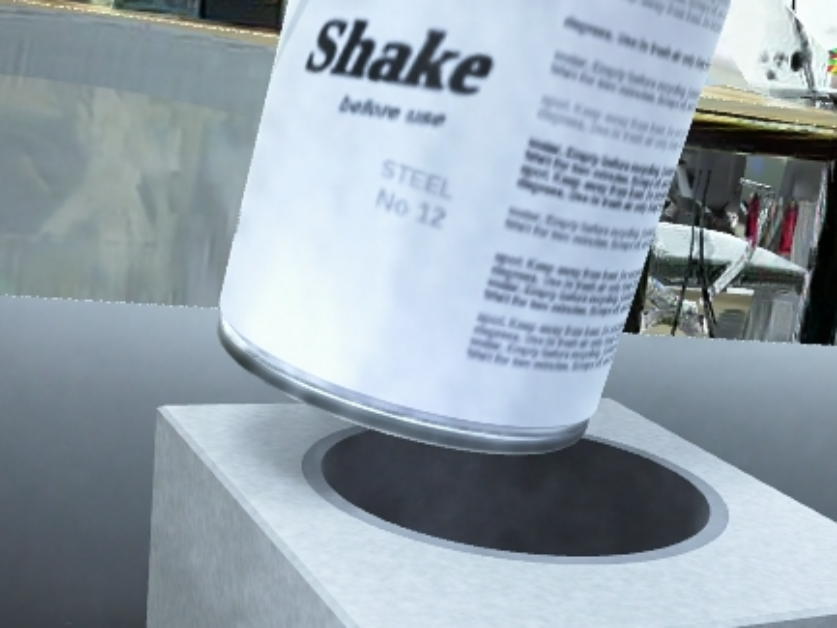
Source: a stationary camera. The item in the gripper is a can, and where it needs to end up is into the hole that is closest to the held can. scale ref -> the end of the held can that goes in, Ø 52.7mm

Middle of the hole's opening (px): [518, 480]
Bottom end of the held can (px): [405, 376]
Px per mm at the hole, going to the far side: 2.3
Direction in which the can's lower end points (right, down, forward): [-0.30, 0.90, 0.31]
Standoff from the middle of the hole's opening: 11.5 mm
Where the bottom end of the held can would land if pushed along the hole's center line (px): [397, 455]

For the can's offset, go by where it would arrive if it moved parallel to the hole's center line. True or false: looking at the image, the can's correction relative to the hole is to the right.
True

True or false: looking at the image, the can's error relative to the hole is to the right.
False

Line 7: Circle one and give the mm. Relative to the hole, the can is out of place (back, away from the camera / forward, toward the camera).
Back, away from the camera, 4.9 mm

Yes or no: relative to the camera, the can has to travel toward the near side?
Yes

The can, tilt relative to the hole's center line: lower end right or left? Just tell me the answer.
Left

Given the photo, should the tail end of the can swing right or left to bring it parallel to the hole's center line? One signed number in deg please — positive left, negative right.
9.3

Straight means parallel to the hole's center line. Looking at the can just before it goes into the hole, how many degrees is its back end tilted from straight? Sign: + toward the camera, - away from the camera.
+1.7°

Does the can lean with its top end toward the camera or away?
toward
